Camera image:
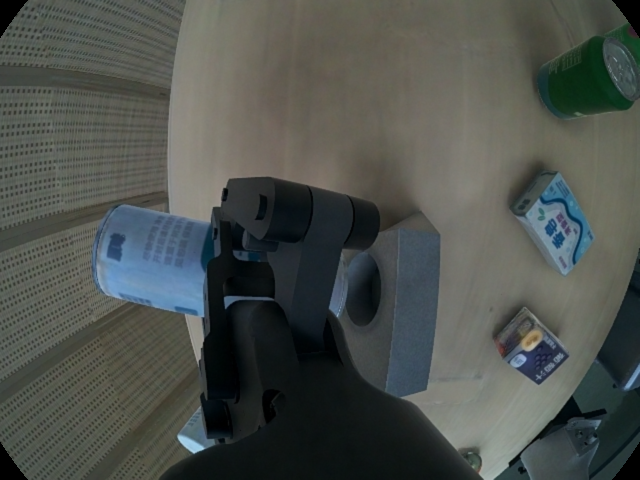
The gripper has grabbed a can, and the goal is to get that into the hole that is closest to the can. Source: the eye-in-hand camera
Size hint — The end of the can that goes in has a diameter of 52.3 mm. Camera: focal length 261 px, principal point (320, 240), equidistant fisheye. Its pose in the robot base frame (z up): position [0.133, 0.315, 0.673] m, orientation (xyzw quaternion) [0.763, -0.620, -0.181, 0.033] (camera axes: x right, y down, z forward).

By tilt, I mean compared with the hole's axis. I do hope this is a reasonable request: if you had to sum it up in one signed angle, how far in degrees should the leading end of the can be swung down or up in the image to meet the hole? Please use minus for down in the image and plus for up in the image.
+5°

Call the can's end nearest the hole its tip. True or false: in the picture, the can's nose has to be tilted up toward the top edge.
True

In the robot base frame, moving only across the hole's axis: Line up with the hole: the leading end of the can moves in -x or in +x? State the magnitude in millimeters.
-x, 6.2 mm

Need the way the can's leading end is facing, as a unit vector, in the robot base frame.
[-0.13, -0.87, -0.47]

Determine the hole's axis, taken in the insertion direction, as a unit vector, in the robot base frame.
[-0.05, -0.86, -0.50]

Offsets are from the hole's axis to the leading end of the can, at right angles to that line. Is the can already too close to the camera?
Yes

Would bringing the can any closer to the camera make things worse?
Yes
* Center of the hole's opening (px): (360, 289)
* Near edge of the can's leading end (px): (347, 290)
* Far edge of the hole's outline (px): (344, 289)
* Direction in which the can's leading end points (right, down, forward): [0.93, 0.19, 0.33]
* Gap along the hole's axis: 29.8 mm
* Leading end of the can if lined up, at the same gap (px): (321, 288)
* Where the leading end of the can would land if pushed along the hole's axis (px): (370, 290)
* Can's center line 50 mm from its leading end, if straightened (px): (247, 285)
